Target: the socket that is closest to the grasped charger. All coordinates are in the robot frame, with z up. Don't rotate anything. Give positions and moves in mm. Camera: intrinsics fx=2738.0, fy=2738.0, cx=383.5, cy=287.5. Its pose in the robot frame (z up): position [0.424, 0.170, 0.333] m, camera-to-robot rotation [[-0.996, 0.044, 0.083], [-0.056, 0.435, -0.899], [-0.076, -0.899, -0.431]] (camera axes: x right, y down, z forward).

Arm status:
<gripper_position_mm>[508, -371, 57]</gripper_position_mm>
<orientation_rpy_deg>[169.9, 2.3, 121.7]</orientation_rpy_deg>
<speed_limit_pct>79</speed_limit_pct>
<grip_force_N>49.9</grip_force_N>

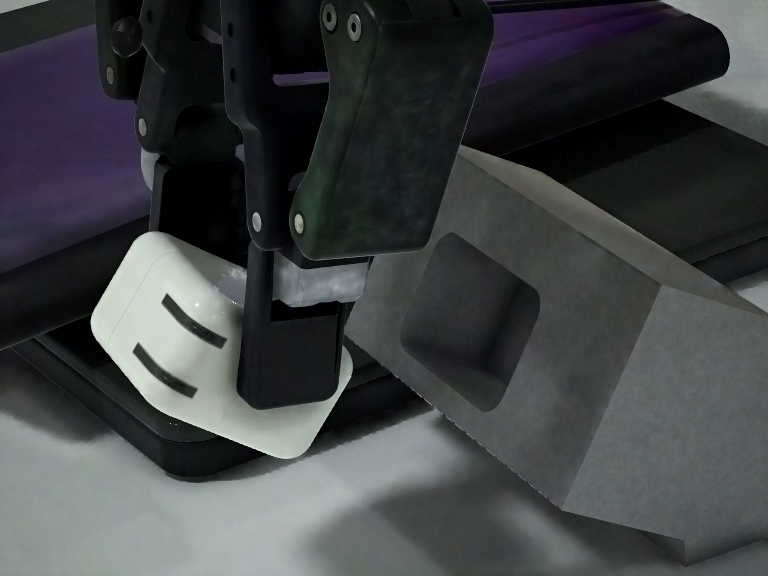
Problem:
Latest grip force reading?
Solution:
49.9 N
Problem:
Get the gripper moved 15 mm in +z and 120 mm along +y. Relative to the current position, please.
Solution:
[0, 120, 15]
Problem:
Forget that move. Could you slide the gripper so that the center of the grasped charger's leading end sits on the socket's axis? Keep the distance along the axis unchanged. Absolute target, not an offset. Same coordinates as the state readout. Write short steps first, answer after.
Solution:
Now at [508, -371, 57]
Move by [-12, -4, 21]
x: 508 - 12 = 496
y: -371 - 4 = -375
z: 57 + 21 = 78
Answer: [496, -375, 78]
